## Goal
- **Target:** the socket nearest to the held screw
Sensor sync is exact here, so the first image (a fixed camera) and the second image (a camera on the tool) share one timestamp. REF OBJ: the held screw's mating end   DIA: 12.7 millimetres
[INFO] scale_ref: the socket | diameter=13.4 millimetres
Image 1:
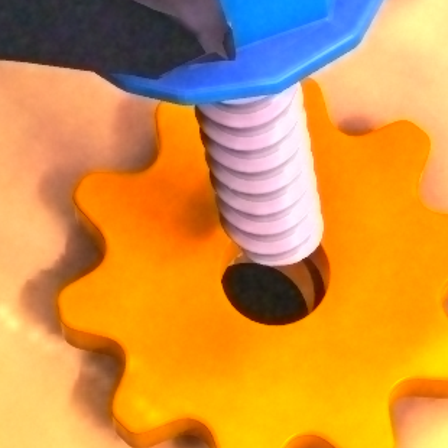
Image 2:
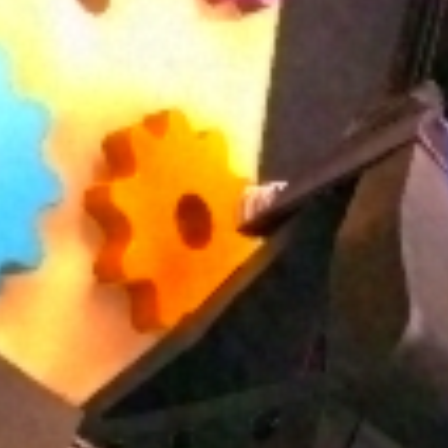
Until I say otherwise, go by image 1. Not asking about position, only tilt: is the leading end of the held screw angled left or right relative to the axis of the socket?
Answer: Right

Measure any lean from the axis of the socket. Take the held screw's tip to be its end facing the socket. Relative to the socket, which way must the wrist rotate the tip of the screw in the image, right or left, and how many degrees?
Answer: Left, 10 degrees

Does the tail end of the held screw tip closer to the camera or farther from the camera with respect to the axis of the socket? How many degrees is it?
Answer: 15° farther
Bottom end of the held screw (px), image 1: (278, 231)
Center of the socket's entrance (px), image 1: (275, 272)
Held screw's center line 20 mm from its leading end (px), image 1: (258, 128)
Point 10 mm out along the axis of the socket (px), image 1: (278, 247)
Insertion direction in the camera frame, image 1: [-0.01, 0.29, 0.96]
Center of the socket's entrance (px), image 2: (194, 221)
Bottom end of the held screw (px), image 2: (249, 210)
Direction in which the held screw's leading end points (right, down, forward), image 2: [-0.66, 0.10, 0.74]
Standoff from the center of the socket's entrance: 16 mm
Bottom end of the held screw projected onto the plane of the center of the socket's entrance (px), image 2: (194, 222)
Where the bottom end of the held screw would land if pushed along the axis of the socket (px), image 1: (273, 272)
